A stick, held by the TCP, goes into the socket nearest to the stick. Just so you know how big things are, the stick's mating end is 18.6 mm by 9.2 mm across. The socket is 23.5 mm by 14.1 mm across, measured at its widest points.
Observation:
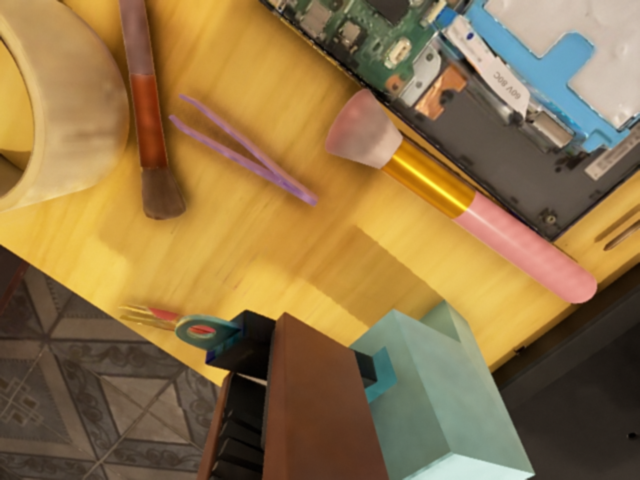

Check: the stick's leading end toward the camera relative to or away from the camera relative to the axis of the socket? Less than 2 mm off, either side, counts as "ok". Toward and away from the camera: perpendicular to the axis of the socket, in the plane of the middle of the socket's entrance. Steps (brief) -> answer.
Leading end at (358, 379), socket at (367, 381)
Gap along the axis ≈ 0.4 mm
Pushed straight in, it lands at (358, 380)
Its miss has a component of 8.8 px away from the camera
Scale that way ≈ 1.98 px/mm
Offset = 8.8 / 1.98 = 4.4 mm
Final answer: away
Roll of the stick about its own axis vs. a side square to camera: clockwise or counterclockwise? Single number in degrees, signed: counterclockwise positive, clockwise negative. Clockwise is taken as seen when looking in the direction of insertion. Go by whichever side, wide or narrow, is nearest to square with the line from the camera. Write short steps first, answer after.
Across its leading end, its midline runs from (355, 367) to (360, 392)
Square to the camera, that would run from (361, 367) to (354, 393)
So it's rolled about 36° counterclockwise
Final answer: 36
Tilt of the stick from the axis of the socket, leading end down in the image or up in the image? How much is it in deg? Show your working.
Leading end at (358, 379)
50 mm back along its center line: (237, 339)
If it were straight, that would be at (236, 337)
The difference has a component of 1.3 px down in the image
At about 3.62 px/mm, that's 1.3 / 3.62 = 0.4 mm
Its rear end leans asin(0.4 / 50) = 0° that way
Final answer: 0 degrees
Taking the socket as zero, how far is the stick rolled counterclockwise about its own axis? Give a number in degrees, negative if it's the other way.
-7
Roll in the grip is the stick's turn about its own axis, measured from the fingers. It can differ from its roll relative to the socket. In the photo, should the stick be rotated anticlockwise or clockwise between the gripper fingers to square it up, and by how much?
It should be rotated 11° anticlockwise between the fingers.
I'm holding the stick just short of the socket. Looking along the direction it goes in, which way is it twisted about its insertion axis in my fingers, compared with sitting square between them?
Clockwise
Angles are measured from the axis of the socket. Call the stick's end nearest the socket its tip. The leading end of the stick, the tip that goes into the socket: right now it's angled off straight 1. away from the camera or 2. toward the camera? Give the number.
1
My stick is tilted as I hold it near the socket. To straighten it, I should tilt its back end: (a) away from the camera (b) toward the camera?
a
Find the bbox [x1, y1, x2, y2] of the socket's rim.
[341, 345, 398, 417]
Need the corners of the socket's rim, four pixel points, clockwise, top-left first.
(341, 380), (385, 345), (398, 381), (350, 417)
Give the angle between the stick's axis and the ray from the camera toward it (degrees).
46 degrees
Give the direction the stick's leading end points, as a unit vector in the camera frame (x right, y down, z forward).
[0.75, 0.43, 0.50]
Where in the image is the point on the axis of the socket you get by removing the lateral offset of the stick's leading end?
(366, 380)
